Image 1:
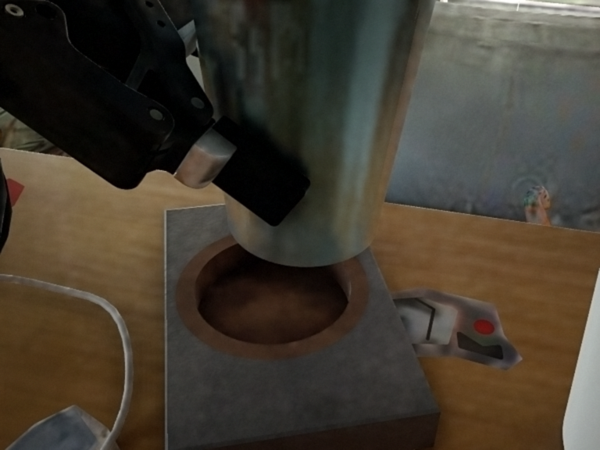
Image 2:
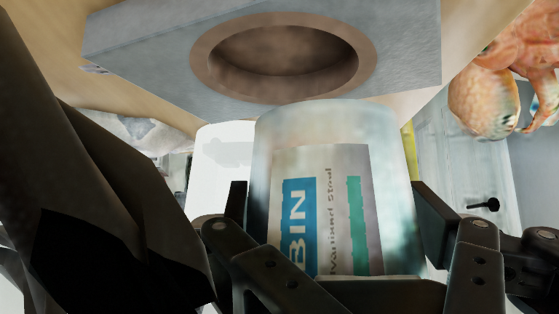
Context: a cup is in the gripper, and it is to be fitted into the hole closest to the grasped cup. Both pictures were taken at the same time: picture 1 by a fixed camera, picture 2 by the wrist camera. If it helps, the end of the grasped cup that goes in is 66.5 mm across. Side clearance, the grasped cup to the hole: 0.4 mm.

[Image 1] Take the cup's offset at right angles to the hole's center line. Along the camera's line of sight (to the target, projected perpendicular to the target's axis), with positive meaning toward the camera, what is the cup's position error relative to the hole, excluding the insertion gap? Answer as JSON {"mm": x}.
{"mm": -16}

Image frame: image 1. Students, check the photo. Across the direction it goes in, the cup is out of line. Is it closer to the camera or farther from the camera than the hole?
Farther

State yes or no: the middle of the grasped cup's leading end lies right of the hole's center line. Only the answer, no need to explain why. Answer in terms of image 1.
Yes

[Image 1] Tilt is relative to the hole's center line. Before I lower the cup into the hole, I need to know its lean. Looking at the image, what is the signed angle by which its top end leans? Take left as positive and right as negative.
-2°

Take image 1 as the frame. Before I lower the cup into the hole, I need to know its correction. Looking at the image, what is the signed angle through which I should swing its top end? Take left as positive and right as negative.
2°
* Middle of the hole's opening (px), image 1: [273, 285]
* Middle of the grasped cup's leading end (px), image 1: [303, 218]
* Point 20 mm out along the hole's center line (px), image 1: [271, 248]
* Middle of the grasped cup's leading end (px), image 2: [324, 124]
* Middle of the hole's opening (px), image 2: [283, 70]
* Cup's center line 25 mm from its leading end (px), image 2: [327, 177]
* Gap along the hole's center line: 23 mm
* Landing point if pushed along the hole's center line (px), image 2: [323, 79]
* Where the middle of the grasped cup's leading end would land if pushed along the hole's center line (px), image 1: [303, 260]
